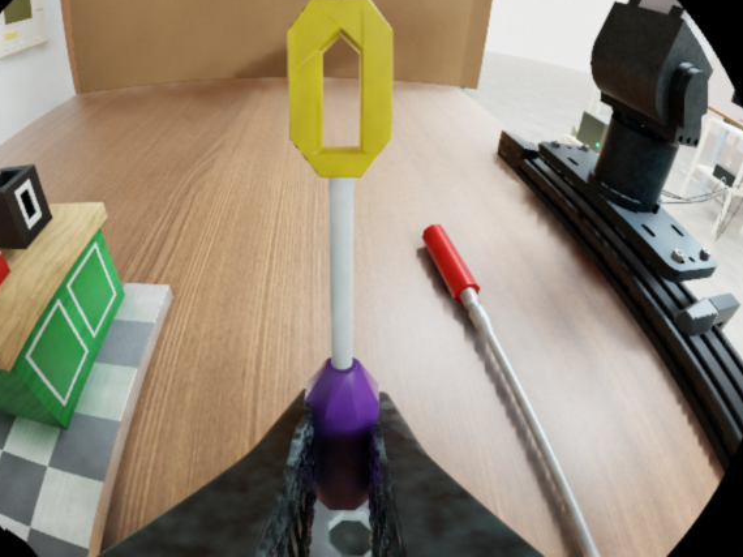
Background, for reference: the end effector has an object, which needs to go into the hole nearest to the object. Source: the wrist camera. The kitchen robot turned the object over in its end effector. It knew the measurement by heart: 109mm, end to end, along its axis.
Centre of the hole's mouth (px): [353, 533]
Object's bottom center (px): [342, 490]
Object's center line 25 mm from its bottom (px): [342, 433]
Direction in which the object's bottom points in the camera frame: [0.00, 0.93, 0.36]
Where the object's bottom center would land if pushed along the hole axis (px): [338, 515]
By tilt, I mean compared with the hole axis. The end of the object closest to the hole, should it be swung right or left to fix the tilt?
It should be swung left.
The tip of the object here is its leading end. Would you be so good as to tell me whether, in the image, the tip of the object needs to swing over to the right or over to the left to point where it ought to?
It needs to swing 3° over to the left.
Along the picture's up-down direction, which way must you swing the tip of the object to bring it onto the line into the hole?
Upward
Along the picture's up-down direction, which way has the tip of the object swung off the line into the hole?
Downward
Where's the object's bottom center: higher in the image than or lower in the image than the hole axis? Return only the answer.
Higher
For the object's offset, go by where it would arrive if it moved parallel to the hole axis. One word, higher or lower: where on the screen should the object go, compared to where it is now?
lower
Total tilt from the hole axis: 16°
